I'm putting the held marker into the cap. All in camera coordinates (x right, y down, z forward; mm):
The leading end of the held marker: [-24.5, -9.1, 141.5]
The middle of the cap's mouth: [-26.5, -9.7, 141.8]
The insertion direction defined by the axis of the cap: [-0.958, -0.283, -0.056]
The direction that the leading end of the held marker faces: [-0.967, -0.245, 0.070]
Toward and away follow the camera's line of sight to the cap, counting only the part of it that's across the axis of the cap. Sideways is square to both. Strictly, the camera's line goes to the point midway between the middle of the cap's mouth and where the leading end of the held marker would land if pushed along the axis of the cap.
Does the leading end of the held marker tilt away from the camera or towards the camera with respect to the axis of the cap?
away
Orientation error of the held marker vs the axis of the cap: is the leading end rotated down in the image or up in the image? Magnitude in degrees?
down, 2°
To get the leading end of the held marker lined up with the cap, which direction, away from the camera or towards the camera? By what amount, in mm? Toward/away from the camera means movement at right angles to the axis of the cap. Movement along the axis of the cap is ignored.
away, 0.4 mm
